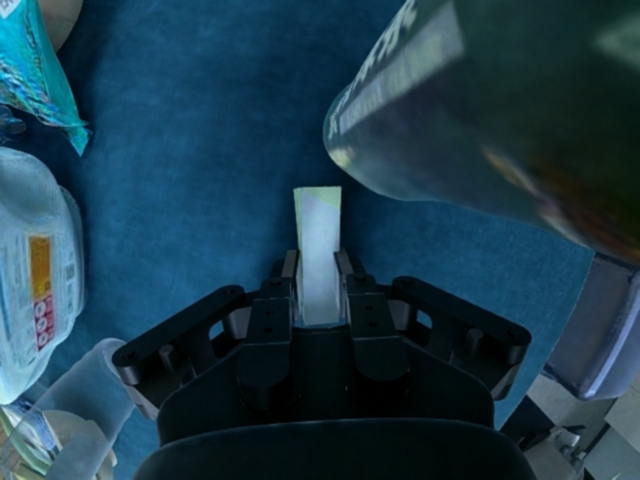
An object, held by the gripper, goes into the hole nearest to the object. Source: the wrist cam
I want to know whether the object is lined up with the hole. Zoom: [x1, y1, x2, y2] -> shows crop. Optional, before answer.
[220, 190, 400, 370]
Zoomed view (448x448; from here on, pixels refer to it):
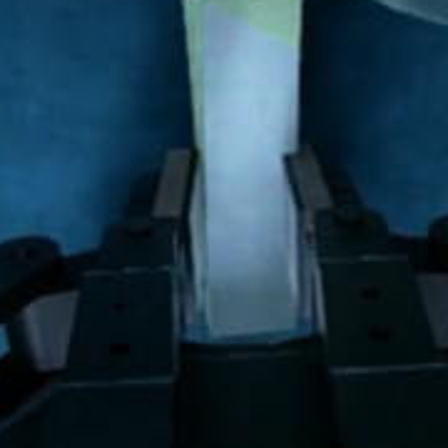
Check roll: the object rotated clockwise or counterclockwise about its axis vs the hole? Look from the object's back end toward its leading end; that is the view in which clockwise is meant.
Counterclockwise
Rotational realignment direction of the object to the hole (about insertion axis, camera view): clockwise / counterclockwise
clockwise
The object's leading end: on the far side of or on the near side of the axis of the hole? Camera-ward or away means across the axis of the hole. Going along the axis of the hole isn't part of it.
Far side
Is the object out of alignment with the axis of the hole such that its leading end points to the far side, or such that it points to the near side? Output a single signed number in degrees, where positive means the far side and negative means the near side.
-1
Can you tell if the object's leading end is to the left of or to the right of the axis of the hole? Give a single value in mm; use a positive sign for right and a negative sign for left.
0.4
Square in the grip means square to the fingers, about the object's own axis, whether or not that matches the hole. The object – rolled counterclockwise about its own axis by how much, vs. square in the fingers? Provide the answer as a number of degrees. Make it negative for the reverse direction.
7
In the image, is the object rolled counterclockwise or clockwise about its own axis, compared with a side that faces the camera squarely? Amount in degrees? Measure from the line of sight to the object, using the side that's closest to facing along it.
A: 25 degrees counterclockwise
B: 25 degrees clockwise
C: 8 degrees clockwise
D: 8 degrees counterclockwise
D
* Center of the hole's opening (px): (248, 356)
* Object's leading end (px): (250, 325)
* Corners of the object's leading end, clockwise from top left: (206, 319), (287, 313), (295, 331), (210, 338)
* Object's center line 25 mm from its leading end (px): (248, 224)
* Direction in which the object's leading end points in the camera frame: [0.01, 0.98, 0.20]
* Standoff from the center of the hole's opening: 4.0 mm
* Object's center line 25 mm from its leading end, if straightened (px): (249, 224)
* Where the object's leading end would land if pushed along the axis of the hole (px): (250, 340)
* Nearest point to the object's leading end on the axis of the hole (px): (248, 341)
